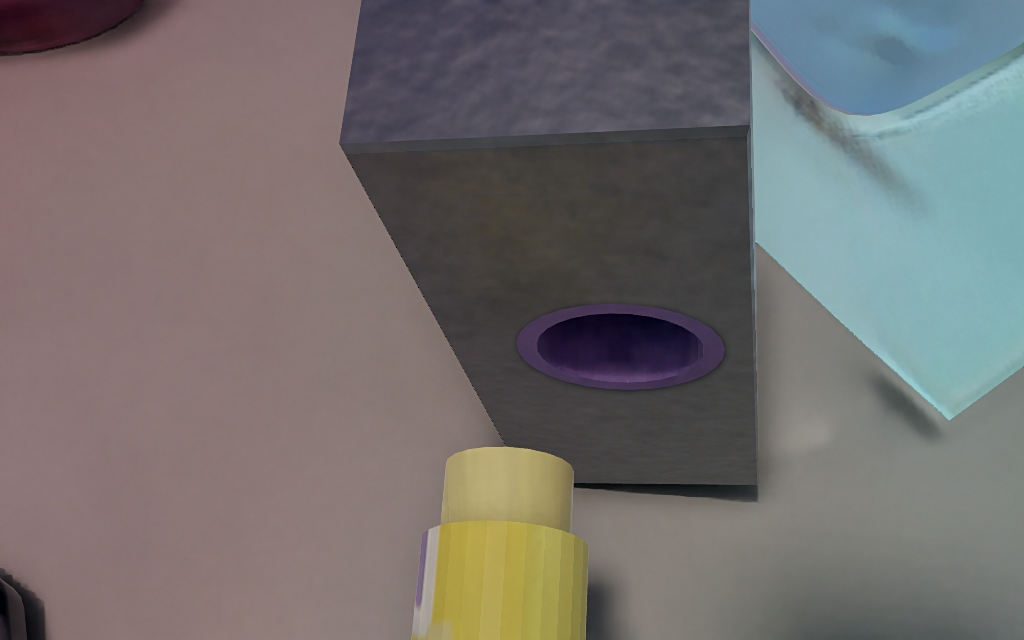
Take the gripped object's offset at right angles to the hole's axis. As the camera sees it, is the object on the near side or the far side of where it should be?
the far side
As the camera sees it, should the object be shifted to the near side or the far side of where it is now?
the near side
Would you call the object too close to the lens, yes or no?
No
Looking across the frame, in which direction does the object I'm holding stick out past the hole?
To the left.
